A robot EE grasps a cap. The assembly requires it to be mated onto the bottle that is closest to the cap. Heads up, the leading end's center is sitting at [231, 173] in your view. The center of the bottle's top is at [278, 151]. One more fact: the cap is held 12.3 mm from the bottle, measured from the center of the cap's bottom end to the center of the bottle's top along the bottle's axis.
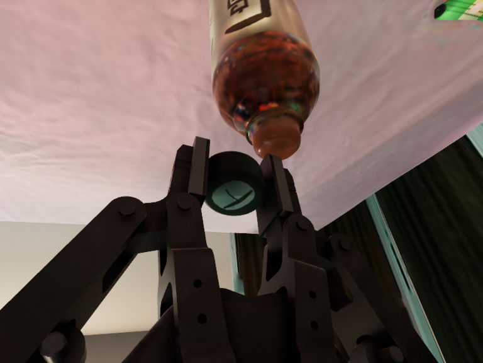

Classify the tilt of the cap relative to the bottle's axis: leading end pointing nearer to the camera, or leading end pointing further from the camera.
further
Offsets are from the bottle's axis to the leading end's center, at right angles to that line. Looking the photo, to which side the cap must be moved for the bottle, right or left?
Right
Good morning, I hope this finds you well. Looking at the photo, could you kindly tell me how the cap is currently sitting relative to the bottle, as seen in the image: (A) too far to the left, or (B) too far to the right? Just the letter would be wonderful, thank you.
A
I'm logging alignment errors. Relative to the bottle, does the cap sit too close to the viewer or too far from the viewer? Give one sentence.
It sits too close to the viewer.
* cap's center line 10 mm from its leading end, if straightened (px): [233, 190]
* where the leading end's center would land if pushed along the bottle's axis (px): [229, 154]
